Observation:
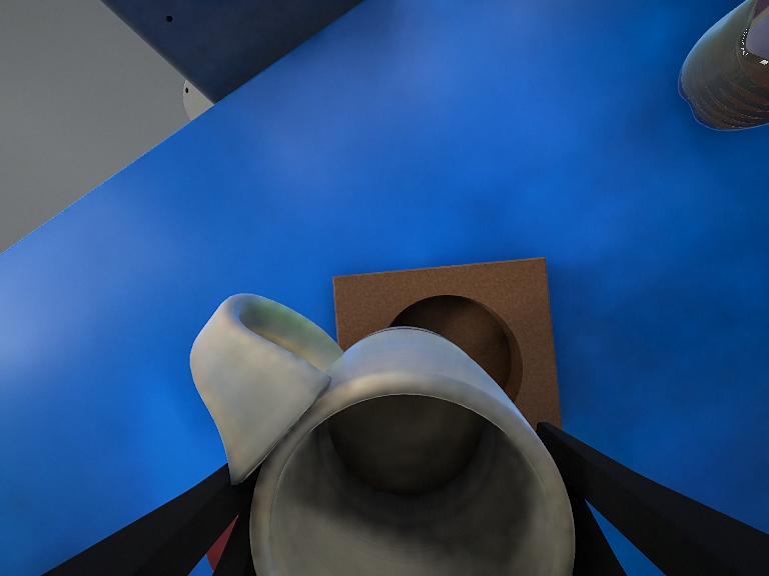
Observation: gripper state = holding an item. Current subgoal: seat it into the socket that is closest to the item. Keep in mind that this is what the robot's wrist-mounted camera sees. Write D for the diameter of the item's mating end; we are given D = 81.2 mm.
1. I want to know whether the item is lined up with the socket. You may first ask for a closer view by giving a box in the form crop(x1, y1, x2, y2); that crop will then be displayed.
crop(200, 106, 670, 576)
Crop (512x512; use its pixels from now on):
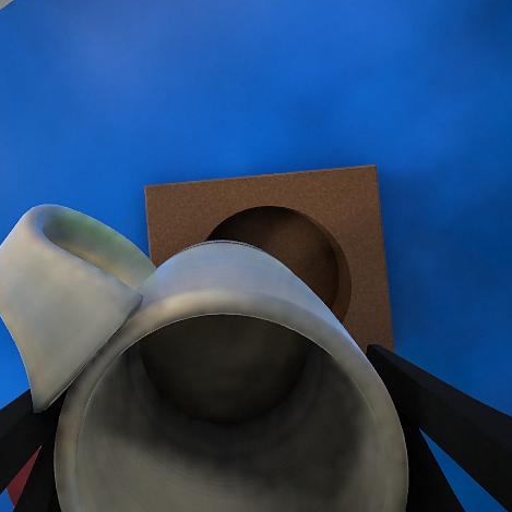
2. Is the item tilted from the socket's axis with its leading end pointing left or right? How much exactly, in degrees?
5° left
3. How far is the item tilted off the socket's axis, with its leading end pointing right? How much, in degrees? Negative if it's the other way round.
-5
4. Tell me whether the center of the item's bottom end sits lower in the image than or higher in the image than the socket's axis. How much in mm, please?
15 mm lower
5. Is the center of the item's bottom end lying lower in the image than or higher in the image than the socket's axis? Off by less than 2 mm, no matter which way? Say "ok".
Lower
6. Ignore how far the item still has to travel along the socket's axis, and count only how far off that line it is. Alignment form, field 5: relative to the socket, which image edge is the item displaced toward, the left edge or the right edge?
Left edge
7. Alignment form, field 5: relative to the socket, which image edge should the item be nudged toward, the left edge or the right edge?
Right edge
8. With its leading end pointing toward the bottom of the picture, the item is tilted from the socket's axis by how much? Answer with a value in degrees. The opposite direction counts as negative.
+1
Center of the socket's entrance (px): x=270, y=283
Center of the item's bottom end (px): x=222, y=324
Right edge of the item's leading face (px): x=308, y=325
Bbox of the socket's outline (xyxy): [193, 206, 350, 362]
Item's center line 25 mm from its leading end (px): x=224, y=342
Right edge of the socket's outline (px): x=351, y=285
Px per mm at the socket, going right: 1.9
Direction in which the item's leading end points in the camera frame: [0.03, 0.04, 1.00]
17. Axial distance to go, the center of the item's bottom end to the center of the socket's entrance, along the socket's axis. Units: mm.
Hard to tell from nearly end-on: roughly 7 to 29 mm. A side view would help.
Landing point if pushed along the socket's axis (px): x=224, y=311
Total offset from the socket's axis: 28 mm
